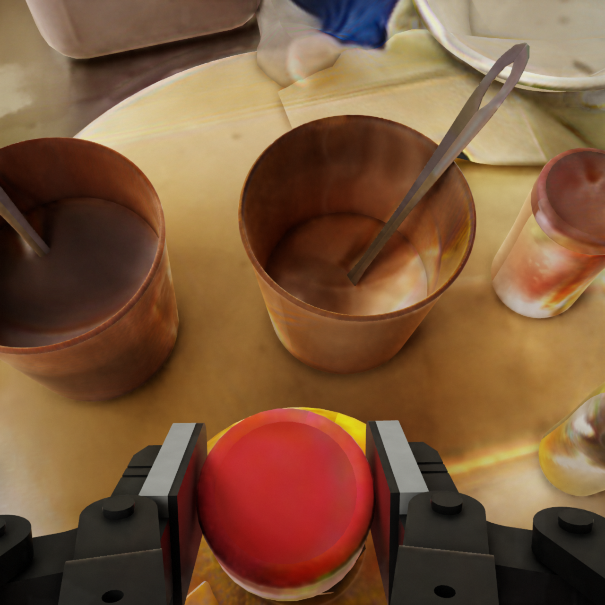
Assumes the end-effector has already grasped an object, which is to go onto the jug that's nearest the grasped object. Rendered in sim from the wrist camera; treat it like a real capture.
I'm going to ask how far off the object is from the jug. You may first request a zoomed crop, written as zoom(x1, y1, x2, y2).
zoom(130, 345, 390, 605)
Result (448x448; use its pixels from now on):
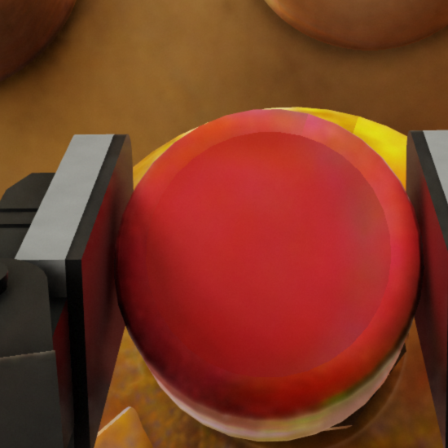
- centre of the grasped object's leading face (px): (271, 293)
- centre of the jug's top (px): (296, 317)
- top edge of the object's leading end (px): (272, 159)
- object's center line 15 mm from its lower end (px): (269, 263)
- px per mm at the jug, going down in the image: 7.8
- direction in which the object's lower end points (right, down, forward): [-0.01, 0.50, 0.87]

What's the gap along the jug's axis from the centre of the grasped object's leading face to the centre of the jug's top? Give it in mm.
Unclear from nearly end-on: about 2 to 20 mm. A side view would help.
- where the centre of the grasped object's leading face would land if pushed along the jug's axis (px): (271, 300)

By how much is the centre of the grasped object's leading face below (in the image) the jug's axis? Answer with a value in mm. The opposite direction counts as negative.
-2.2

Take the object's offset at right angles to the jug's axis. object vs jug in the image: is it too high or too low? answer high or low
high

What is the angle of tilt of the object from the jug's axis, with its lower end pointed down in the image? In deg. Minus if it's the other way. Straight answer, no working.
6

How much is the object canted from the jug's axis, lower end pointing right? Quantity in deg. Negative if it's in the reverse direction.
0
